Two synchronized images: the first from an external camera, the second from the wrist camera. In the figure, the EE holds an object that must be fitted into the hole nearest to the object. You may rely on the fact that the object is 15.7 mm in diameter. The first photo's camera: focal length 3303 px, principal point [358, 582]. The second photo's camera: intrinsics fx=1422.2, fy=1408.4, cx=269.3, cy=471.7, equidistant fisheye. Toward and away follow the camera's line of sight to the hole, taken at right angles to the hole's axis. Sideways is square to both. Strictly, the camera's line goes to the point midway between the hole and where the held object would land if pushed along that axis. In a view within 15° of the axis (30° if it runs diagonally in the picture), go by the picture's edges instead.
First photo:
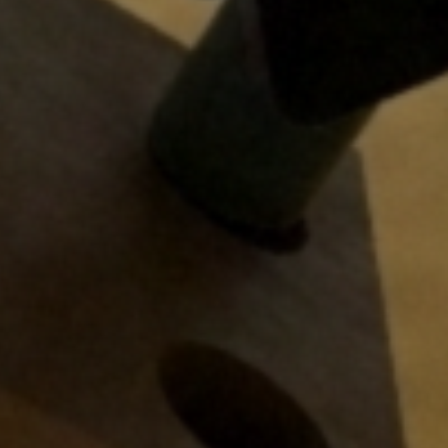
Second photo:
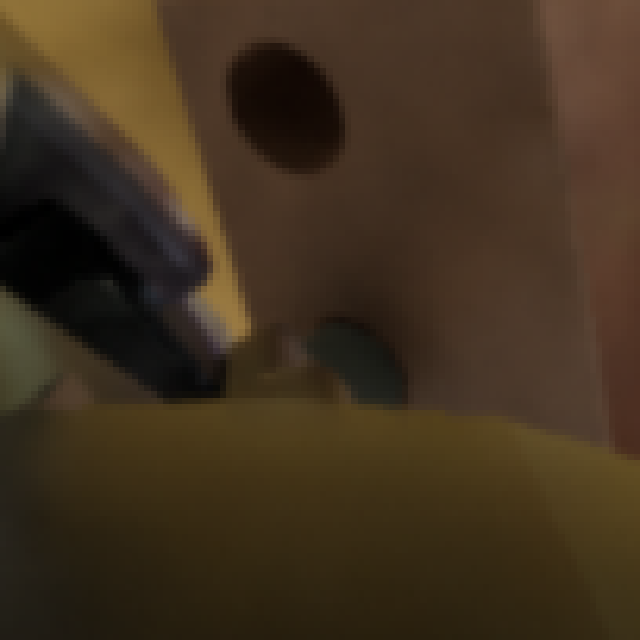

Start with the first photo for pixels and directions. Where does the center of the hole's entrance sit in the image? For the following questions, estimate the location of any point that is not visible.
[227, 184]
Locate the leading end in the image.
[221, 175]
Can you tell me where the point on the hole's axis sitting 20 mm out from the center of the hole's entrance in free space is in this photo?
[361, 12]
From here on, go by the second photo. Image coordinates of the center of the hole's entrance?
[353, 372]
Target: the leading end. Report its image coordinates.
[356, 371]
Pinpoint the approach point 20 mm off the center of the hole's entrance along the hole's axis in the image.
[257, 457]
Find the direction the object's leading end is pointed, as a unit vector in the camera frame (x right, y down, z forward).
[0.56, -0.54, 0.63]
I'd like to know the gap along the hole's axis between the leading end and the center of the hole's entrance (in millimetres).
0.9 mm
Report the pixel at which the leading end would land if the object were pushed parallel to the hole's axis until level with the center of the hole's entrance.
[360, 368]
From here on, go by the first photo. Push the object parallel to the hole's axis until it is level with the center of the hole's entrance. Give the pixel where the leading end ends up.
[215, 182]
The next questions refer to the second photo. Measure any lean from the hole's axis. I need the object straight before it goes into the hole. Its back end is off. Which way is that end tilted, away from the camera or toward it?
Toward the camera.
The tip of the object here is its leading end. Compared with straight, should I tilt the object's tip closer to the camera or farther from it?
Closer to the camera.
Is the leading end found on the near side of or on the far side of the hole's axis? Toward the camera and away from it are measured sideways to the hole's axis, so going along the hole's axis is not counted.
near side
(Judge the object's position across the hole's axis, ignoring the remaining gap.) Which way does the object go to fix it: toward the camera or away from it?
Away from the camera, 1.6 mm.
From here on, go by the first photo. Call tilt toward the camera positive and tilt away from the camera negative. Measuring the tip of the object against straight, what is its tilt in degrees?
-4°
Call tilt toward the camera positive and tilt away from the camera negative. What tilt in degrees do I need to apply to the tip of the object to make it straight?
+4°
